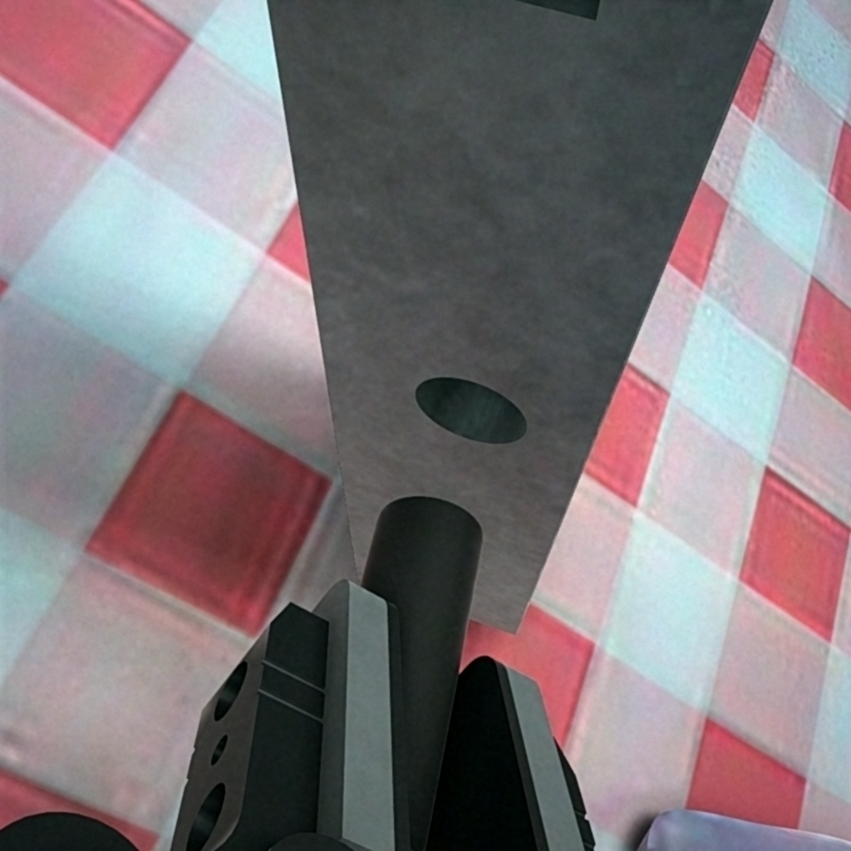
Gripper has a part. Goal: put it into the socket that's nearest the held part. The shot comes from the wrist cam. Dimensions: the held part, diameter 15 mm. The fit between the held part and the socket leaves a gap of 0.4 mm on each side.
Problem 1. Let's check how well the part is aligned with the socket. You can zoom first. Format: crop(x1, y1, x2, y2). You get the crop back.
crop(170, 310, 580, 720)
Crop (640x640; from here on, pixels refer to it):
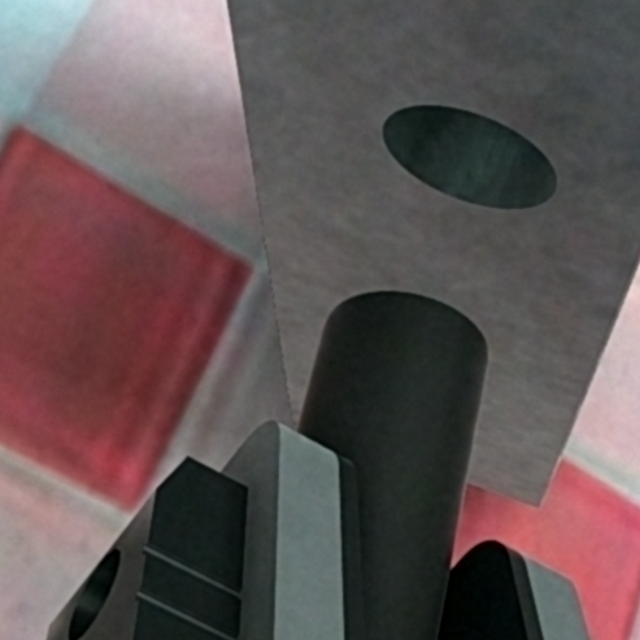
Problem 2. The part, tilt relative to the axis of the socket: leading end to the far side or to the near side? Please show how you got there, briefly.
If it were straight, the part would be seen about 70° from end-on
It's seen about 54° from end-on
Its back end leans 70 - 54 = 16° to the near side, so its leading end points to the far side
Final answer: Far side
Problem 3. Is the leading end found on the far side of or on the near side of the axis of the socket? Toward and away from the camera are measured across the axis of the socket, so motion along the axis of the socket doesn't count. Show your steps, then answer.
Leading end at (406, 344), socket at (468, 159)
Gap along the axis ≈ 14.1 mm
Pushed straight in, it lands at (457, 210)
Its miss has a component of 51.9 px to the far side
Scale that way ≈ 5.05 px/mm
Offset = 51.9 / 5.05 = 10.3 mm
Final answer: Far side
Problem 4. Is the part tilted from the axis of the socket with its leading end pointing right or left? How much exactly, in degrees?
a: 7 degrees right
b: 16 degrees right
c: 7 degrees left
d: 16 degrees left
c
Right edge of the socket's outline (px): (554, 192)
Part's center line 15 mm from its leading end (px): (373, 490)
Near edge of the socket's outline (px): (484, 116)
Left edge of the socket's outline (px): (382, 126)
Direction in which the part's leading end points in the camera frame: [0.18, -0.72, 0.67]
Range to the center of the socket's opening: 12.3 cm
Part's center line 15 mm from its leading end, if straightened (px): (345, 502)
